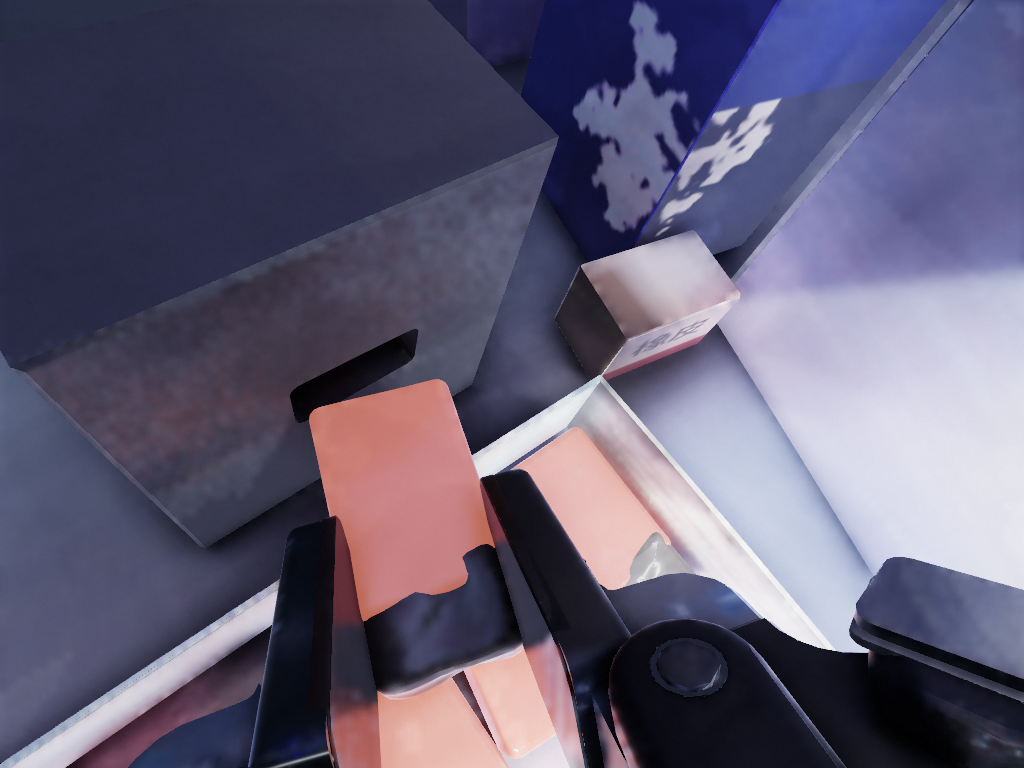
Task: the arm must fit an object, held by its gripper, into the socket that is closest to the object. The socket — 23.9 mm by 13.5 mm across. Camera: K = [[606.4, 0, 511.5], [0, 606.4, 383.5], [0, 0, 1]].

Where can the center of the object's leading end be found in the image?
(381, 404)
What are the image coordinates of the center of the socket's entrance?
(358, 374)
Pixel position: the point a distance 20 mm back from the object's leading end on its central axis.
(412, 515)
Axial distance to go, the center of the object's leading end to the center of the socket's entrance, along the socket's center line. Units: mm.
6.5 mm
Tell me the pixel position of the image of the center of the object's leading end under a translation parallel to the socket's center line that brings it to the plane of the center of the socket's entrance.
(359, 375)
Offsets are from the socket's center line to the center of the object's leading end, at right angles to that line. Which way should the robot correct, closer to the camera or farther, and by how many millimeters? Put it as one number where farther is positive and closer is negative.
-0.8 mm
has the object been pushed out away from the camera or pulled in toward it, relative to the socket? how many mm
pushed out away from the camera, 0.8 mm
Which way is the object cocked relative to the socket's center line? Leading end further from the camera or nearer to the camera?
further
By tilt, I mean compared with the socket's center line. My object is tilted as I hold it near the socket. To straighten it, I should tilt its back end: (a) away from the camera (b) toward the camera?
a
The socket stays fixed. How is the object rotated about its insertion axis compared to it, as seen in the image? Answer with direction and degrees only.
counterclockwise 7 degrees
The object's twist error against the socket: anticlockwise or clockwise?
The twist error is anticlockwise.
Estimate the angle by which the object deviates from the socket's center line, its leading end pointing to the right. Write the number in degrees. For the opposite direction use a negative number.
18
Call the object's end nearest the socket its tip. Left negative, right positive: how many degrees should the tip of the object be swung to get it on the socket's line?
-18°
